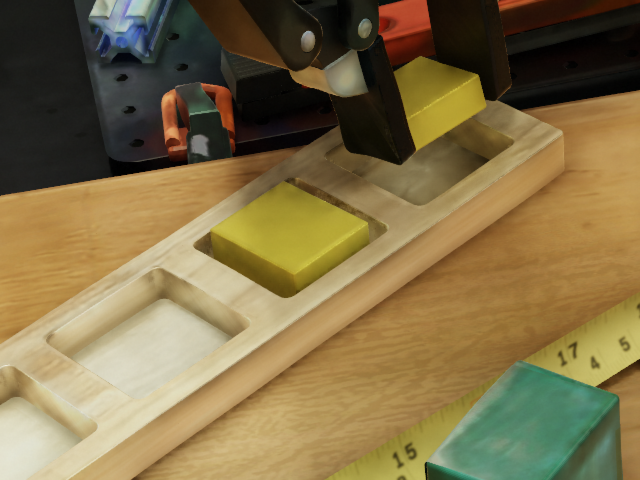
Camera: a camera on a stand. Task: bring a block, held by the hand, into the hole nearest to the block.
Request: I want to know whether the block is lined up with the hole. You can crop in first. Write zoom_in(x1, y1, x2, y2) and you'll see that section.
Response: zoom_in(200, 0, 590, 390)
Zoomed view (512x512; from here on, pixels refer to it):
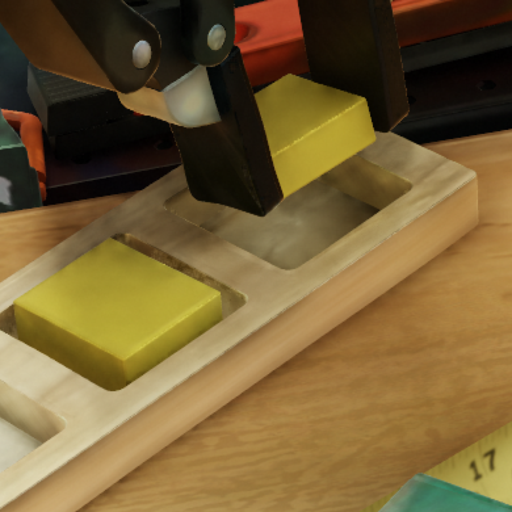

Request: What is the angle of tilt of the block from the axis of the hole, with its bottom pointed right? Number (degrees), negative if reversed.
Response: 8.9

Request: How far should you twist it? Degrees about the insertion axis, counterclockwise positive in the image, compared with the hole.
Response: +4.6

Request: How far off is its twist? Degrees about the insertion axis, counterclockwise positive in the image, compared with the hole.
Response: -4.6

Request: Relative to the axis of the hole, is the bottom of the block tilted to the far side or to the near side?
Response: near side

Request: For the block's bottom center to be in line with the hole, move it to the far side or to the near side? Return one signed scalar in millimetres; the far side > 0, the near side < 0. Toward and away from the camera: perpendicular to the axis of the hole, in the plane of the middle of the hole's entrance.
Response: 0.1

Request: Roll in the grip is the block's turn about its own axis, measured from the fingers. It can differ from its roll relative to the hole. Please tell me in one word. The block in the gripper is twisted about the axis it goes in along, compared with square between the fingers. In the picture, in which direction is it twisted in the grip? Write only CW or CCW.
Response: CW

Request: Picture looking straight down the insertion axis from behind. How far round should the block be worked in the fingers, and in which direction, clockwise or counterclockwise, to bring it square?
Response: 3.9° counterclockwise

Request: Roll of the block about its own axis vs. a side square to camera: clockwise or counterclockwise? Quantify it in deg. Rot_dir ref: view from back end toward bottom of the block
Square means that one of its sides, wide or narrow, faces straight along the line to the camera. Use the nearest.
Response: 34.0° counterclockwise

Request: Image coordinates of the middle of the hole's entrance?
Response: [288, 195]

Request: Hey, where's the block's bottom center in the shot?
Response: [283, 162]

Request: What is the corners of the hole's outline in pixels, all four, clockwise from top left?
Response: [158, 206], [286, 124], [418, 185], [290, 272]

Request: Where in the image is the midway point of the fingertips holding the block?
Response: [299, 163]

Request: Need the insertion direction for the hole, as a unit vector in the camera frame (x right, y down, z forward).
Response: [0.10, 0.80, 0.60]

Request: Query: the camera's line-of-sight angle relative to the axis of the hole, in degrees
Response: 55.3

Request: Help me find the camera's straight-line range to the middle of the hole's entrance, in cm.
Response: 61.9 cm

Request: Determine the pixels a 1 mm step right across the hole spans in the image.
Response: 4.7

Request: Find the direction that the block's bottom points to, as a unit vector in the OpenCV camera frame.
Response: [0.25, 0.84, 0.48]

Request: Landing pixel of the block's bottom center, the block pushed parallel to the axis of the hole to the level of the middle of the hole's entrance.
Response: [286, 196]

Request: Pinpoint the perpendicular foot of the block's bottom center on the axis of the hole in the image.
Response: [285, 161]
